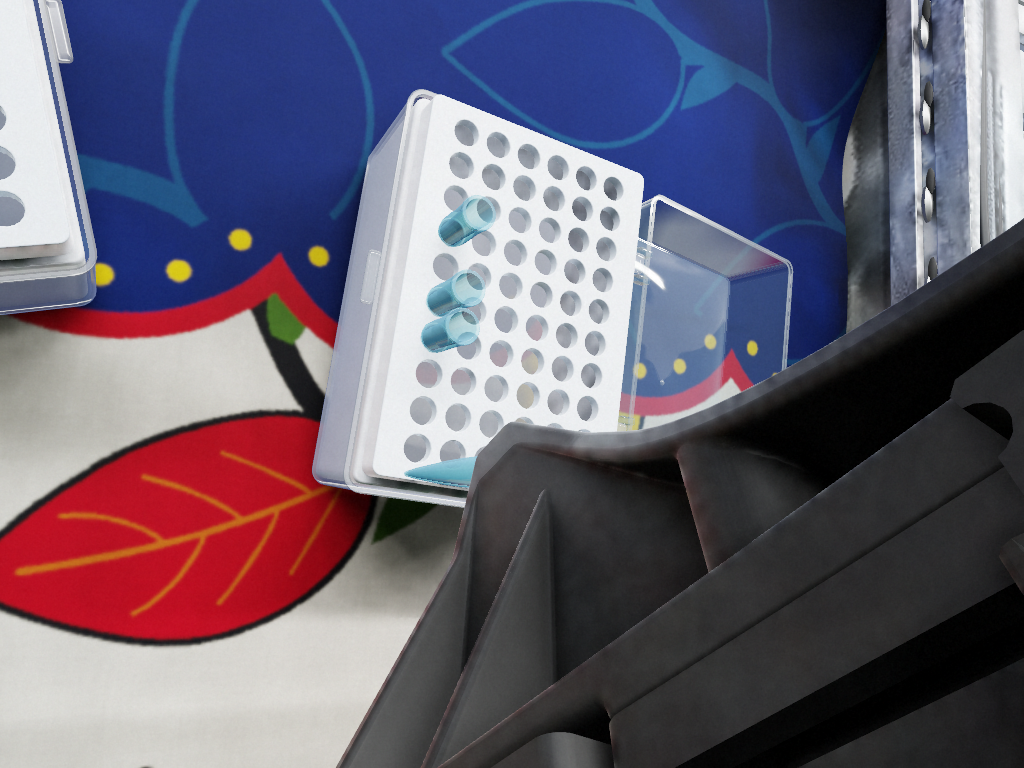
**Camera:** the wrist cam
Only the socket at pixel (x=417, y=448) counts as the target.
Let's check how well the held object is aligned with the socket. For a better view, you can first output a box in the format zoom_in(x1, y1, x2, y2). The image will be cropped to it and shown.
zoom_in(360, 400, 490, 530)
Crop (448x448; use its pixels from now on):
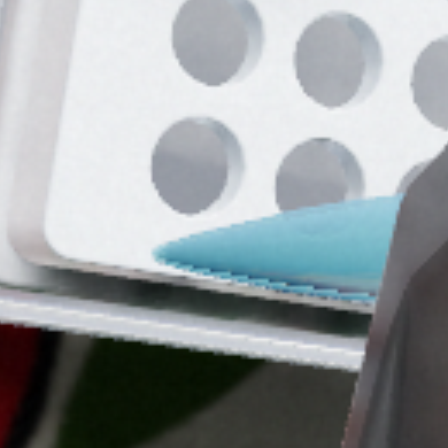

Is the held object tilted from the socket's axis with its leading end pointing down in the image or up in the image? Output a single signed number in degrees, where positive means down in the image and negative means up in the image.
1

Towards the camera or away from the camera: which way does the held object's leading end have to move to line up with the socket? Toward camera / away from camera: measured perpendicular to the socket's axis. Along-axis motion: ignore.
Away

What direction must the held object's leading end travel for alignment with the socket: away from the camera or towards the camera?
Away
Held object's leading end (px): (161, 254)
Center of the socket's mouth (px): (199, 167)
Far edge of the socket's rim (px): (245, 167)
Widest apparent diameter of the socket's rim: 100 px
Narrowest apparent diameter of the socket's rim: 92 px
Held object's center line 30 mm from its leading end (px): (315, 251)
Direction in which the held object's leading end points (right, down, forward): [-0.47, 0.11, 0.88]
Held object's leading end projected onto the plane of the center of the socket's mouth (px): (146, 253)
